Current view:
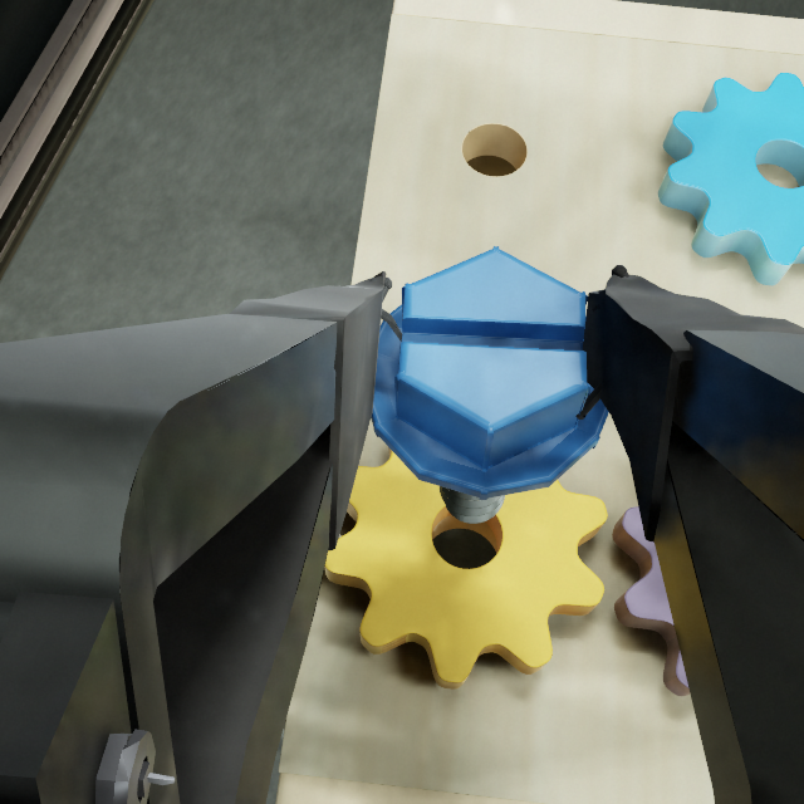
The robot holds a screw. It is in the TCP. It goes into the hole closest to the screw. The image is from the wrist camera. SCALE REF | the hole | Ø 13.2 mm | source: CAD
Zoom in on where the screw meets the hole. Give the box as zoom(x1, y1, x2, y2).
zoom(360, 390, 600, 630)
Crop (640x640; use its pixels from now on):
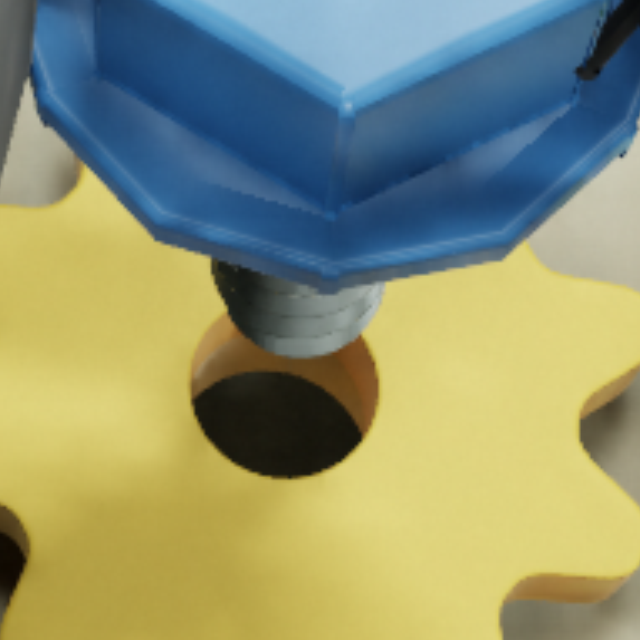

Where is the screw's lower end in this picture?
(302, 285)

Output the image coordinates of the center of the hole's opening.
(284, 384)

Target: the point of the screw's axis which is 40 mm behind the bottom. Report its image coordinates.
(339, 25)

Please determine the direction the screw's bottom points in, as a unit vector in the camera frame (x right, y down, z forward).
[0.02, 0.43, 0.90]

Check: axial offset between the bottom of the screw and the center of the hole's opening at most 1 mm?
No

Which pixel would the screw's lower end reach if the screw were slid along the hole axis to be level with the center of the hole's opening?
(286, 338)

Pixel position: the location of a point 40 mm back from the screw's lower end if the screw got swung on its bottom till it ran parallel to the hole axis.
(371, 48)

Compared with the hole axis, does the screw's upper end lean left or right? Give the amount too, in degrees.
Left, 3°

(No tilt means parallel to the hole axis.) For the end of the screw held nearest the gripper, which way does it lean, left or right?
left

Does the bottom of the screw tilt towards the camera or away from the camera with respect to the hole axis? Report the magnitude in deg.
Towards, 1°

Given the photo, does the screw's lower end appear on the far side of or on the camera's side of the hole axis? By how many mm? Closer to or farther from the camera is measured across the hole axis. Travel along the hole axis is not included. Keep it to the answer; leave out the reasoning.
Far side, 3 mm

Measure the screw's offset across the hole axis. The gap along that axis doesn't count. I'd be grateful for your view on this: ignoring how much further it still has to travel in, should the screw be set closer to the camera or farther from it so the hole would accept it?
closer
